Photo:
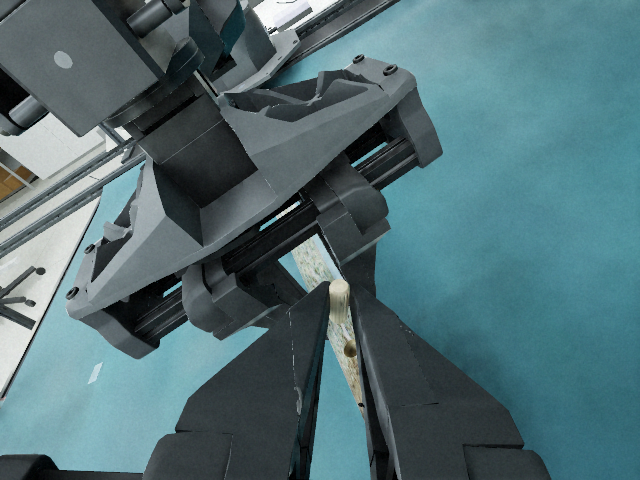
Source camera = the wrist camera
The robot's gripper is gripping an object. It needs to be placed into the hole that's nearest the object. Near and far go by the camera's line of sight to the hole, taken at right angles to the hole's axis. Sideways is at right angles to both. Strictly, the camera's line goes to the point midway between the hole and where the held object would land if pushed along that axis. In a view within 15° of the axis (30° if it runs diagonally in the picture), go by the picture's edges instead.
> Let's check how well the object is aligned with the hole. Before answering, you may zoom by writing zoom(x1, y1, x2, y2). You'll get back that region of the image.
zoom(270, 270, 400, 400)
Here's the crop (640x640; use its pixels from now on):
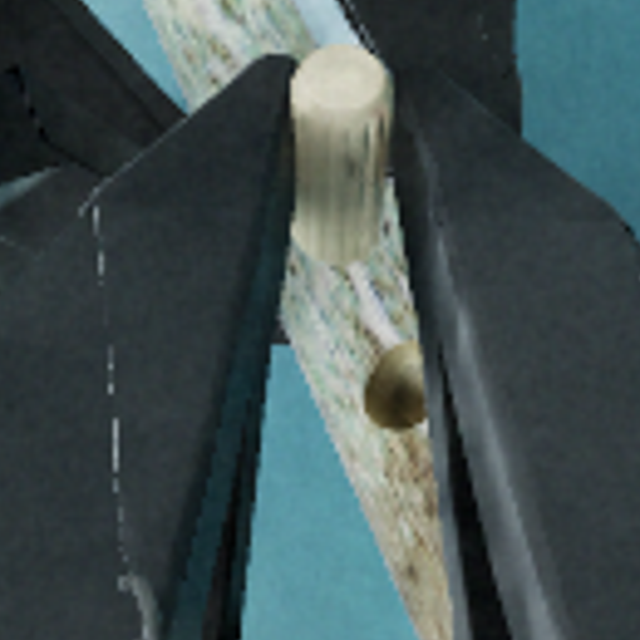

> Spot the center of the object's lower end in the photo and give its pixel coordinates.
[336, 235]

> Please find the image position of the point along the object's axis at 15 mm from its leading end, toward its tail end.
[340, 142]

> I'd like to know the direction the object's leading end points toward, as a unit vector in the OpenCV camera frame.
[0.02, 0.66, 0.75]

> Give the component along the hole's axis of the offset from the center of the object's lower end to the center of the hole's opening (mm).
14

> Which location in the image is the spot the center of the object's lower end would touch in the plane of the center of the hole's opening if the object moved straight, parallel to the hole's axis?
[400, 308]

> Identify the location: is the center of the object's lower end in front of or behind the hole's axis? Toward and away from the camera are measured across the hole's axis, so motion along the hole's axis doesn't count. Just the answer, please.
behind

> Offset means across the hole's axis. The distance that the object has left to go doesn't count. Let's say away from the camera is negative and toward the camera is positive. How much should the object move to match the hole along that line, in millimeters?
+6 mm

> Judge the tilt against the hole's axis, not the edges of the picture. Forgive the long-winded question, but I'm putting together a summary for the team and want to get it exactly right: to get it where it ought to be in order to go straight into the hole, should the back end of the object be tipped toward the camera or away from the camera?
Away

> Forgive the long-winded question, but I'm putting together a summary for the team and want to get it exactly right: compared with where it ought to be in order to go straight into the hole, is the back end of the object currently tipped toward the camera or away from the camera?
Toward

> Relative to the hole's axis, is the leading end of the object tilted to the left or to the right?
left

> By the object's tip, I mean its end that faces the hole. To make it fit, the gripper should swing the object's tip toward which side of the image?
Right

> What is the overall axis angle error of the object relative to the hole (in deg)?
27
